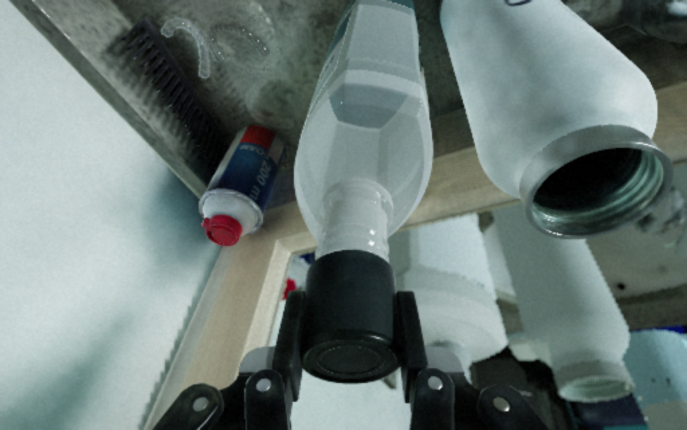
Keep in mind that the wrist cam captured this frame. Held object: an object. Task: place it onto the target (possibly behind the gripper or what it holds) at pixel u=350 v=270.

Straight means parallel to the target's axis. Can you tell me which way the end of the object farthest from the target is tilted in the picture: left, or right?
Right

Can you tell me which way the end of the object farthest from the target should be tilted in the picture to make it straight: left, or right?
Left

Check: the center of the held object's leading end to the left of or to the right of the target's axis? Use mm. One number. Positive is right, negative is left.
0.3

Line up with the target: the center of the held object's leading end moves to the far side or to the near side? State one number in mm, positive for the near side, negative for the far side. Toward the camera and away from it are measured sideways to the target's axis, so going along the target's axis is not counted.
-0.8

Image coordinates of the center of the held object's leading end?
(350,278)

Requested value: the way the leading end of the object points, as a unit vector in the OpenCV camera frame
[0.02, -0.67, 0.74]

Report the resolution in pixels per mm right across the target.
2.1

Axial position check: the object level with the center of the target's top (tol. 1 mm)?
No

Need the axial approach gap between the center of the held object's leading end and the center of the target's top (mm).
5.3 mm

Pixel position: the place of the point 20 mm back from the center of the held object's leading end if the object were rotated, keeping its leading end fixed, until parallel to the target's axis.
(346,316)

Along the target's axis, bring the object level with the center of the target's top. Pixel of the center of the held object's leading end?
(351,269)
